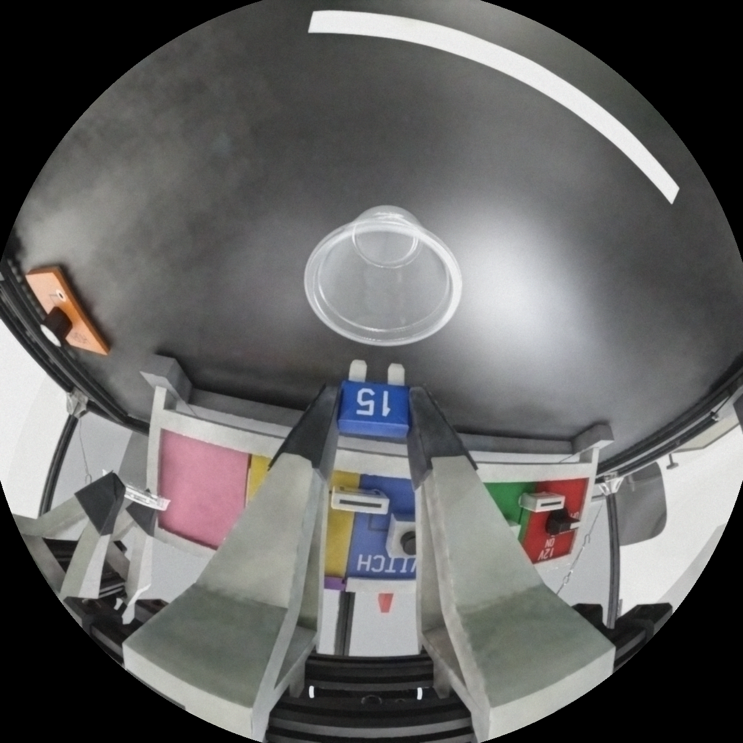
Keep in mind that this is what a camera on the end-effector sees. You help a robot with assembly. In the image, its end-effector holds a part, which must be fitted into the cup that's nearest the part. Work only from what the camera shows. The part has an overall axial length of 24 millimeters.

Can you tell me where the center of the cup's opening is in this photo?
[382, 294]

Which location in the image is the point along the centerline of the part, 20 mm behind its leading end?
[373, 418]

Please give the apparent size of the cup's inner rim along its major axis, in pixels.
137 px

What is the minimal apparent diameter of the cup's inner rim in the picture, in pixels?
108 px

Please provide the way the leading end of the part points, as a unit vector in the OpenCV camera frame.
[0.08, -0.81, 0.58]

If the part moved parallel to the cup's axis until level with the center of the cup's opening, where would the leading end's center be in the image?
[379, 349]

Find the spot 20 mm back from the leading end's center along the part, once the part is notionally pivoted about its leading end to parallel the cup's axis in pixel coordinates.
[373, 418]

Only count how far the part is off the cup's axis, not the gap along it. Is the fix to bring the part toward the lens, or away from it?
Toward the lens, 23.3 mm.

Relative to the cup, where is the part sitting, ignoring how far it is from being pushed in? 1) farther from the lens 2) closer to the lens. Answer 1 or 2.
1

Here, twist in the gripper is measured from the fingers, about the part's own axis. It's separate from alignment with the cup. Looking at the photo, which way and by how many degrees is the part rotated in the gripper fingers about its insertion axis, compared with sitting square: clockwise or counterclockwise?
clockwise, 3°

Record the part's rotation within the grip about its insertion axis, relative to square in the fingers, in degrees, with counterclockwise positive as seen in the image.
-3°
